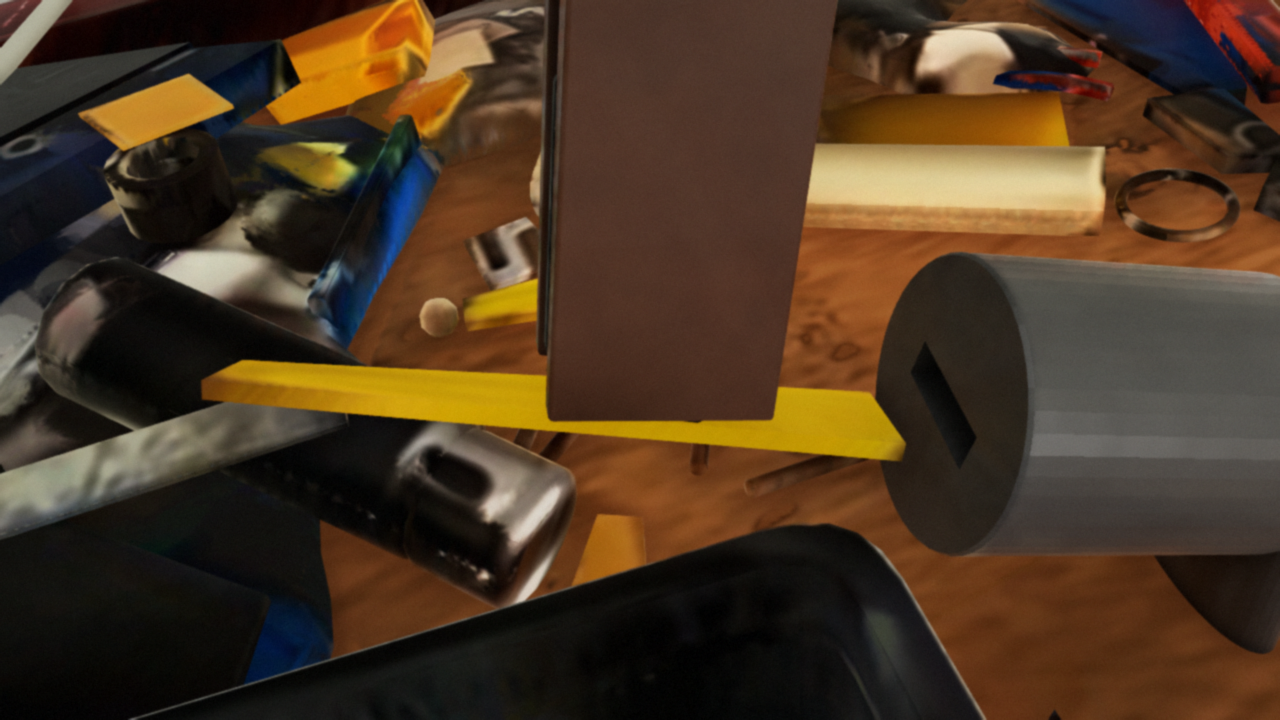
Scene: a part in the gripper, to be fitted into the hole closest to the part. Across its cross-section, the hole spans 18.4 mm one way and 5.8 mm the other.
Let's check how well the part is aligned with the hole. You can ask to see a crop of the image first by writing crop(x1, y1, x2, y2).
crop(690, 270, 1020, 600)
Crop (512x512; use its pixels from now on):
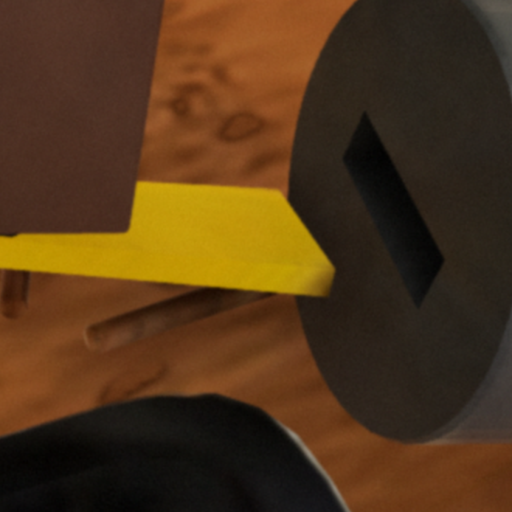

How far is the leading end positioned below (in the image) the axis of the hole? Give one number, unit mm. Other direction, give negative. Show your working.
Leading end at (302, 240), hole at (390, 206)
Gap along the axis ≈ 7.3 mm
Pushed straight in, it lands at (381, 242)
Its miss has a component of 36.1 px down in the image
Scale that way ≈ 11.76 px/mm
Offset = 36.1 / 11.76 = 3.1 mm
Answer: 3.1

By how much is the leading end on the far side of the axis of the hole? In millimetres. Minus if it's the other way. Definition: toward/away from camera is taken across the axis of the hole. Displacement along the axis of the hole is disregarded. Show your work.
Leading end at (302, 240), hole at (390, 206)
Gap along the axis ≈ 7.3 mm
Pushed straight in, it lands at (381, 242)
Its miss has a component of 8.4 px farther from the camera
Scale that way ≈ 5.94 px/mm
Offset = 8.4 / 5.94 = 1.4 mm
Answer: 1.4

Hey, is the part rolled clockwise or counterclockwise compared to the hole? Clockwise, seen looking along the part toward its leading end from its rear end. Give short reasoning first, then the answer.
Across its leading end, its midline runs from (299, 253) to (306, 227)
Matched to the hole, that would run from (298, 251) to (307, 230)
So it's rolled about 18° counterclockwise
Answer: counterclockwise

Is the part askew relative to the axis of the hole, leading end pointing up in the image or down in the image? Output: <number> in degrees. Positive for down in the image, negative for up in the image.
2

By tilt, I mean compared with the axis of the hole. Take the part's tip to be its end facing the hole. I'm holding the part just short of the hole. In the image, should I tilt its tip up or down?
Up

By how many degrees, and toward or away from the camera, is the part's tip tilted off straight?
4 degrees, toward the camera.

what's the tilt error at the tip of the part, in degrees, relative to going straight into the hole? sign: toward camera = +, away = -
+4°
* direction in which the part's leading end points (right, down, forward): [0.98, 0.08, 0.16]
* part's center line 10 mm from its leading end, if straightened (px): (192, 237)
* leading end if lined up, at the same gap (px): (311, 204)
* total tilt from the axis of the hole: 5 degrees
